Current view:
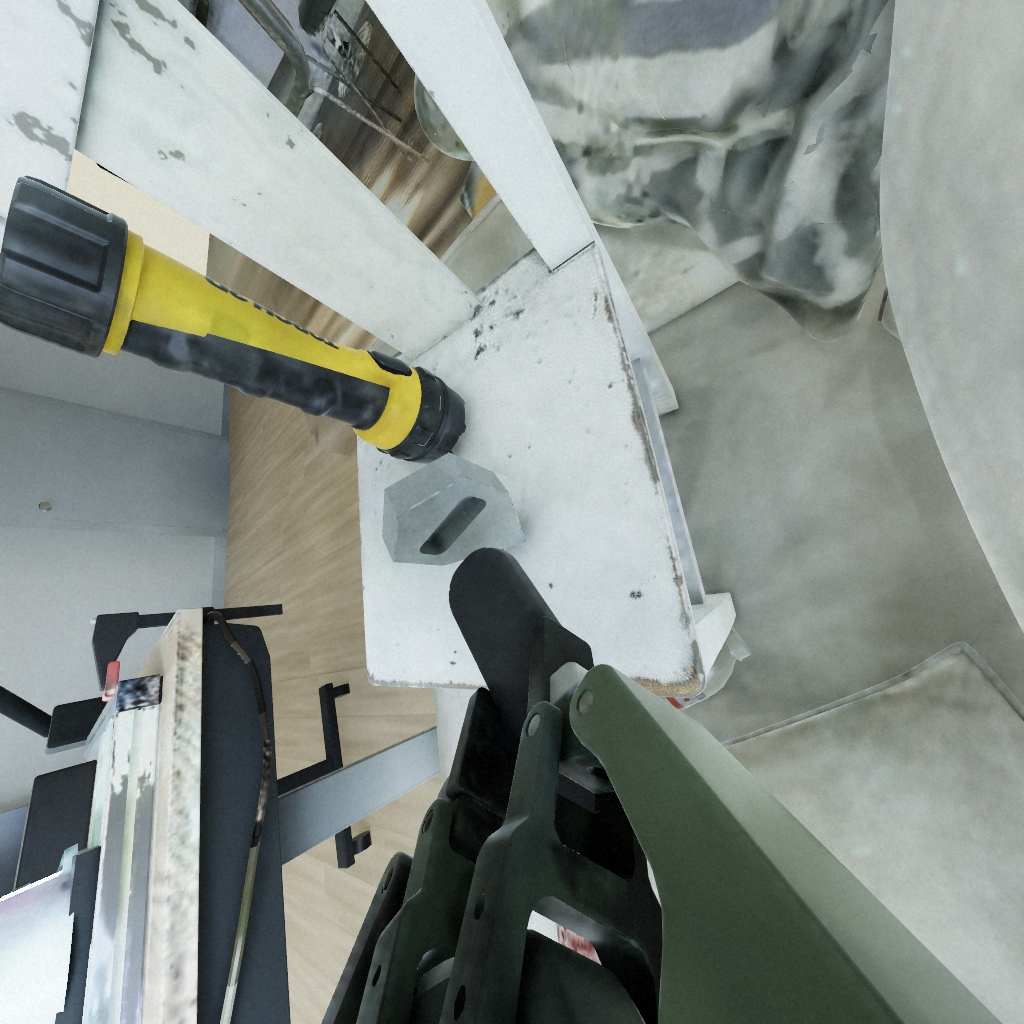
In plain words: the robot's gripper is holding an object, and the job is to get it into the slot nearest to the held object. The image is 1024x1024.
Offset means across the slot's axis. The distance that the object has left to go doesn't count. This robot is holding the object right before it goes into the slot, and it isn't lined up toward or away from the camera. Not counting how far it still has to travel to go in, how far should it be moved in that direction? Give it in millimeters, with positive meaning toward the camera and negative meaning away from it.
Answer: +5 mm

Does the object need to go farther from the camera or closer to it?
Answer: Closer to the camera, by 5 mm.

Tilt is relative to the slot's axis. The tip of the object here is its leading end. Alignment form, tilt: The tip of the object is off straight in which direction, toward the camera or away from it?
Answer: The tip is off straight by 4.1° away from the camera.

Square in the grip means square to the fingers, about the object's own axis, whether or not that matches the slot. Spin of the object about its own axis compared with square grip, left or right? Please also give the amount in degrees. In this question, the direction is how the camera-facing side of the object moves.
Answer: Right, 3.9°

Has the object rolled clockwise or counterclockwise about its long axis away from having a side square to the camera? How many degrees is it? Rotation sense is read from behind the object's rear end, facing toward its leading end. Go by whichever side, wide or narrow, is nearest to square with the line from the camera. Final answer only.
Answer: Counterclockwise, 33.0°
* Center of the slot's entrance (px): x=452, y=527
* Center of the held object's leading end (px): x=468, y=561
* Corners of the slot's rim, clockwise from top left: x=466, y=494, x=489, y=501, x=441, y=555, x=415, y=553
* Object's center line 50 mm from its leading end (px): x=523, y=655
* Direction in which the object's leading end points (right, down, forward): [-0.50, -0.66, 0.57]
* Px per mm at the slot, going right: 2.1
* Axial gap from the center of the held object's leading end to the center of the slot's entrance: 18 mm
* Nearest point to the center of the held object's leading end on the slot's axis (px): x=469, y=555
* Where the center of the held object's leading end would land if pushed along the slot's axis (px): x=453, y=533
